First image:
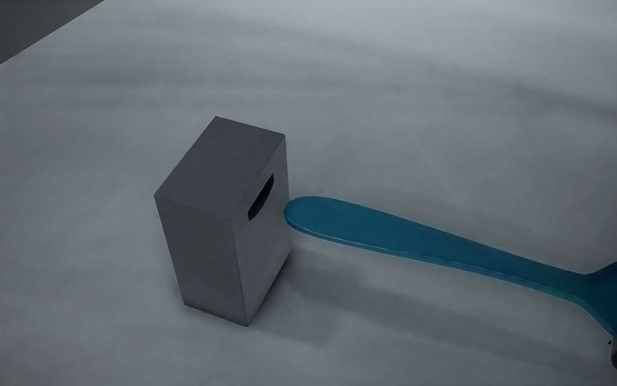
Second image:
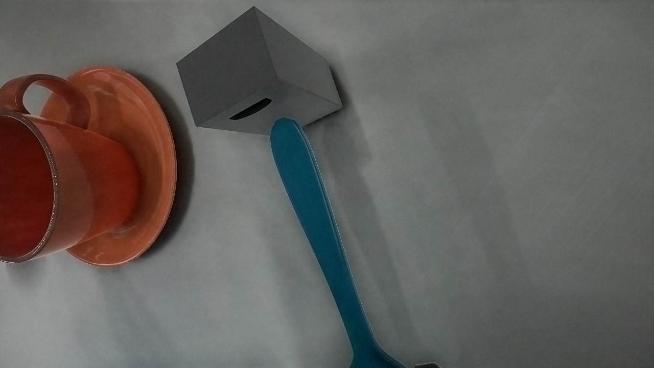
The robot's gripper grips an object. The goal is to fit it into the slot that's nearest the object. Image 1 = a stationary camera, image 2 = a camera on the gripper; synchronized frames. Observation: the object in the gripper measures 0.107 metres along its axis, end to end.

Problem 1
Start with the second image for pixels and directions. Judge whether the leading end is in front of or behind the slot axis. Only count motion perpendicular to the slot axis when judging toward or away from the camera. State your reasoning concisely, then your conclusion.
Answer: The second image: leading end at (280, 119), slot at (252, 110)
The first image: leading end at (285, 208), slot at (261, 199)
Let g be the gap along the axis, d the offset away from the second image's camera, and s the offset to the right in the second image
s ≈ 7.0 mm
In the second image it looks 4.9 mm out along the axis: 0.93 g + 0.35 d - 0.01 s = 4.9
In the first image it looks 0.6 mm across the axis (down is positive): 0.94 d - 0.34 s = 0.6
Solving: g = 4.2 mm, d = 3.2 mm
Answer: Behind
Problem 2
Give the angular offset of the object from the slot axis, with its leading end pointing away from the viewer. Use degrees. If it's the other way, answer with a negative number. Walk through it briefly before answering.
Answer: If it were straight, the object would be seen about 72° from end-on
It's seen about 73° from end-on
Its back end leans 73 - 72 = 1° away from the viewer, so its leading end points toward the viewer
Answer: -1
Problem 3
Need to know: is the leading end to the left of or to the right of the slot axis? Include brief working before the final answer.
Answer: Leading end at (280, 119), slot at (252, 110)
Gap along the axis ≈ 4.2 mm
Pushed straight in, it lands at (276, 107)
Its miss has a component of 23.7 px to the right
Scale that way ≈ 3.36 px/mm
Offset = 23.7 / 3.36 = 7.1 mm
Answer: Right
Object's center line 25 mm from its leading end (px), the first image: (380, 236)
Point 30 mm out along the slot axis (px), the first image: (378, 234)
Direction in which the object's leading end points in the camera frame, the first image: [-0.94, -0.27, 0.22]
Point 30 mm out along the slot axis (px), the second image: (283, 207)
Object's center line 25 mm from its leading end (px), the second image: (310, 195)
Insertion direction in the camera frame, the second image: [-0.32, -0.95, 0.06]
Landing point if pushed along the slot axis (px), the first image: (270, 204)
